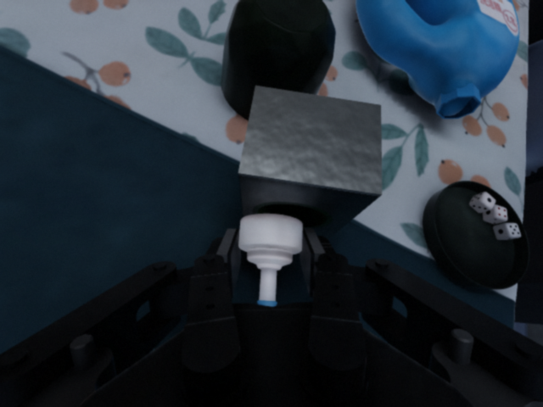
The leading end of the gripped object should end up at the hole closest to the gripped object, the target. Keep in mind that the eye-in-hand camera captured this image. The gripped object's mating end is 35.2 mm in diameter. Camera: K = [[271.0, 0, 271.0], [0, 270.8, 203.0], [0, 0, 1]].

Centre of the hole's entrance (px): (291, 216)
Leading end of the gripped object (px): (271, 222)
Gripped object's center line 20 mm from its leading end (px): (269, 258)
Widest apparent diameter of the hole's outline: 70 px
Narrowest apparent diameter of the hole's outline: 22 px
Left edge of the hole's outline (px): (257, 212)
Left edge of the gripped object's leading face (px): (240, 221)
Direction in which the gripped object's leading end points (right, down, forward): [0.05, -0.94, 0.34]
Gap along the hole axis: 2.0 mm
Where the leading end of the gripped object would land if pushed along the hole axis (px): (271, 219)
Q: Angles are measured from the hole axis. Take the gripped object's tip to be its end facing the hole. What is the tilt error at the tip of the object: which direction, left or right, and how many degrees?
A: Left, 5°
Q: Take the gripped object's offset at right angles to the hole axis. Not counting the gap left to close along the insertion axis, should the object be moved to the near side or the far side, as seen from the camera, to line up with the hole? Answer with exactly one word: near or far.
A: near
